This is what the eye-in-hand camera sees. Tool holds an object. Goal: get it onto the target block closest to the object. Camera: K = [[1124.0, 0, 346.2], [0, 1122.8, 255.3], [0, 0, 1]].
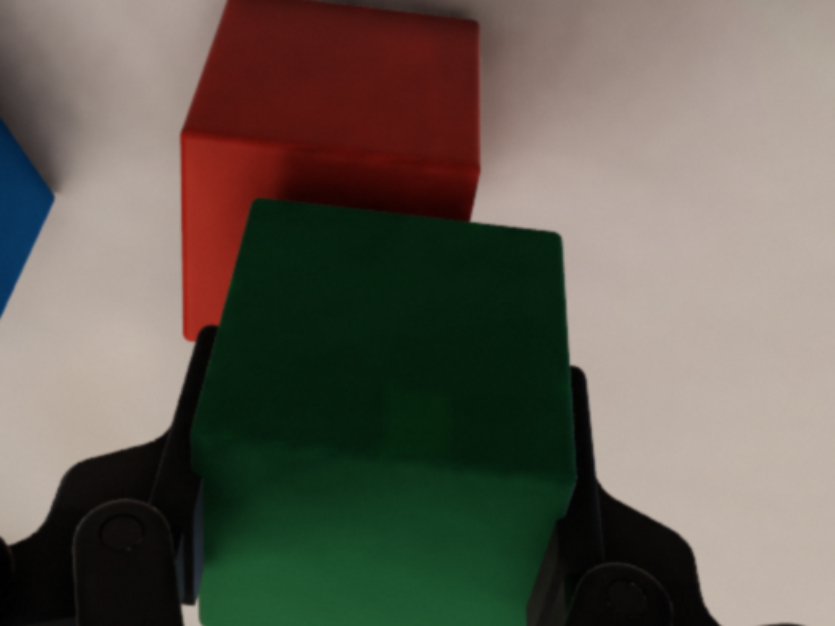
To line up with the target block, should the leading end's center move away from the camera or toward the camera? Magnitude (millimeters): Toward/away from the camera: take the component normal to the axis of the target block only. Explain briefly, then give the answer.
Leading end at (393, 317), target block at (319, 264)
Gap along the axis ≈ 6.3 mm
Pushed straight on, it lands at (395, 292)
Its miss has a component of 19.3 px away from the camera
Scale that way ≈ 4.17 px/mm
Offset = 19.3 / 4.17 = 4.6 mm
Answer: 4.6 mm toward
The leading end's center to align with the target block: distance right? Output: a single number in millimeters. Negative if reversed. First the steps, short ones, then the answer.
Leading end at (393, 317), target block at (319, 264)
Gap along the axis ≈ 6.3 mm
Pushed straight on, it lands at (395, 292)
Its miss has a component of 79.3 px right
Scale that way ≈ 5.64 px/mm
Offset = 79.3 / 5.64 = 14.1 mm
Answer: -14.1
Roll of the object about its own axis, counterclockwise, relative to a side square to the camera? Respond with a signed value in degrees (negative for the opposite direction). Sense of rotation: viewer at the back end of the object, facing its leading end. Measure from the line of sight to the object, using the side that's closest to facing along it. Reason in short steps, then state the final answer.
Across its leading end, its midline runs from (251, 300) to (536, 334)
Square to the camera, that would run from (251, 302) to (537, 332)
So it's rolled about 1° clockwise
Answer: -1
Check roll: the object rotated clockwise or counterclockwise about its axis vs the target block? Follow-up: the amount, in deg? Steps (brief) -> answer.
Across its leading end, its midline runs from (251, 300) to (536, 334)
Matched to the target block, that would run from (251, 298) to (536, 336)
So it's rolled about 1° counterclockwise
Answer: 1 degree counterclockwise
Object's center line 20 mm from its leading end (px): (384, 404)
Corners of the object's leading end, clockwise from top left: (252, 192), (563, 228), (513, 424), (250, 391)
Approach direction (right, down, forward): [0.09, -0.65, 0.75]
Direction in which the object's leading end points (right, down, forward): [0.10, -0.66, 0.74]
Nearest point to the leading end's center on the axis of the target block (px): (315, 288)
